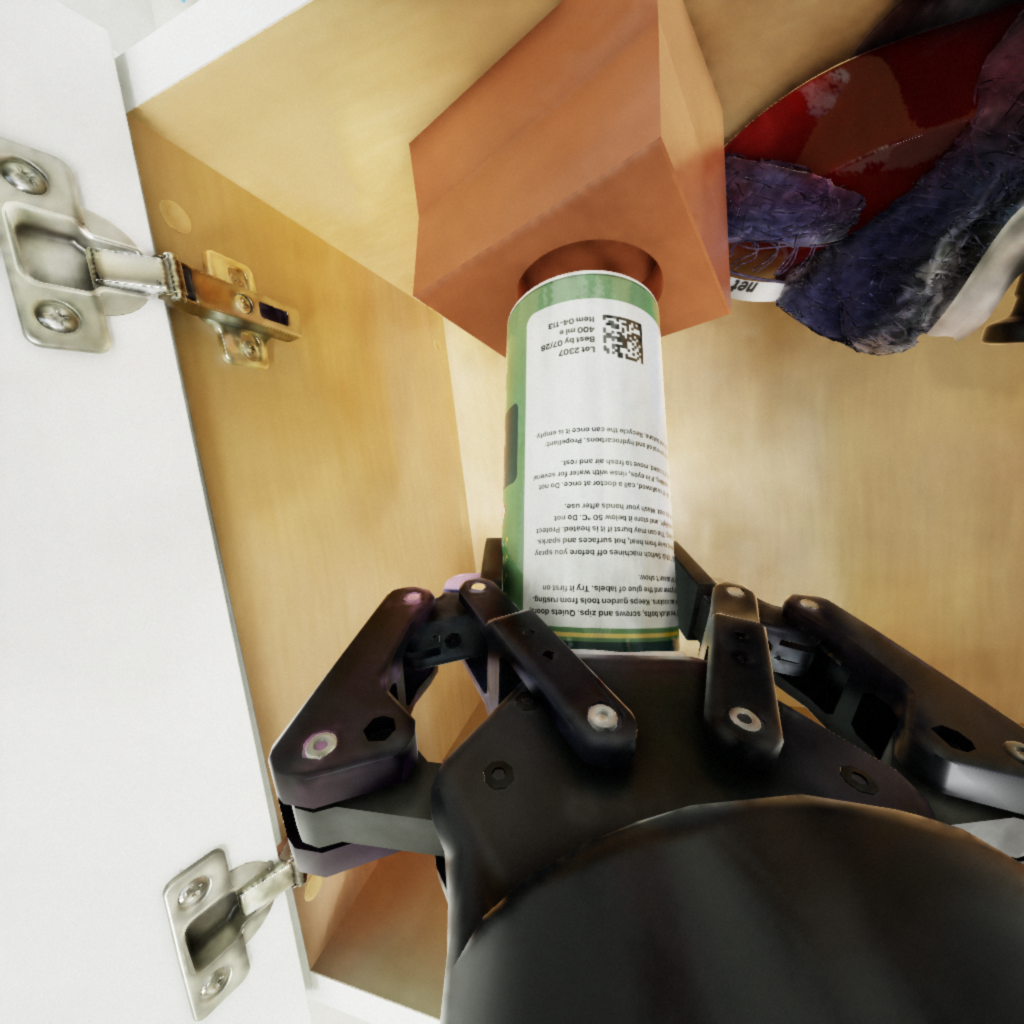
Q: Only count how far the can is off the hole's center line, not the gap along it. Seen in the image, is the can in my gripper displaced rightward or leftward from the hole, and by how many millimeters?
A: Leftward, 3 mm
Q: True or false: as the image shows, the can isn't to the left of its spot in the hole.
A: False
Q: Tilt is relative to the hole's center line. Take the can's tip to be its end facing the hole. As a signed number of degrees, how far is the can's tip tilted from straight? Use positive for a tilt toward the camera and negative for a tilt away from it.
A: -3.2°
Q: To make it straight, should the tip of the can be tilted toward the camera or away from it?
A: The tip should be tilted 3.2° toward the camera.
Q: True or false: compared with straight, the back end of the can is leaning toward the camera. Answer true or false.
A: true
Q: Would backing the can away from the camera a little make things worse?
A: No
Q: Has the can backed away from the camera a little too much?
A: No
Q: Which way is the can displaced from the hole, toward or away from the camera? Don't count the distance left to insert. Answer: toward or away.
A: toward
